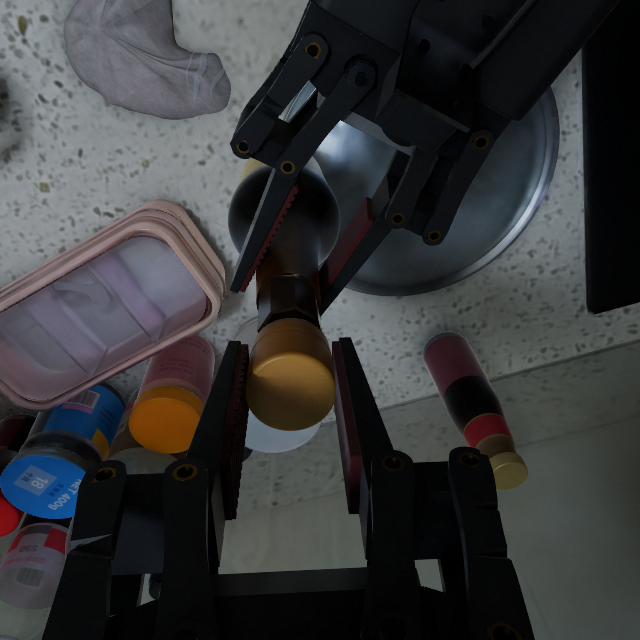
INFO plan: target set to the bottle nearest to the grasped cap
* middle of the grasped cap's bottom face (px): (290, 353)
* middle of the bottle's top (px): (290, 335)
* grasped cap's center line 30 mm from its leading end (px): (291, 391)
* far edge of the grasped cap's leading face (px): (292, 387)
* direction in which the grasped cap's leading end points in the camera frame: [-0.05, -0.41, 0.91]
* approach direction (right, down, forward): [-0.07, -0.51, 0.86]
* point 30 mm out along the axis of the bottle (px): (292, 377)
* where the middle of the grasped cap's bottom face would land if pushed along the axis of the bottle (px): (290, 343)
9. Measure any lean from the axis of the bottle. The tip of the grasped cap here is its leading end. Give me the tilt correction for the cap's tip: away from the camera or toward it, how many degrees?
Toward the camera, 6.5°
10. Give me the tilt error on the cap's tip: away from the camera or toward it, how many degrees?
Away from the camera, 6.5°
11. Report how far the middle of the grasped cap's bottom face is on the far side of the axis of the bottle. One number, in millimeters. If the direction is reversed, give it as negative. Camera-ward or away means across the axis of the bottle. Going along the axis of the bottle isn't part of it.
+4.1
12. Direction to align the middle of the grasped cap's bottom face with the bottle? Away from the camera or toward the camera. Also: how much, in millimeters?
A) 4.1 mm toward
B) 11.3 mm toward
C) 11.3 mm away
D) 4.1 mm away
A
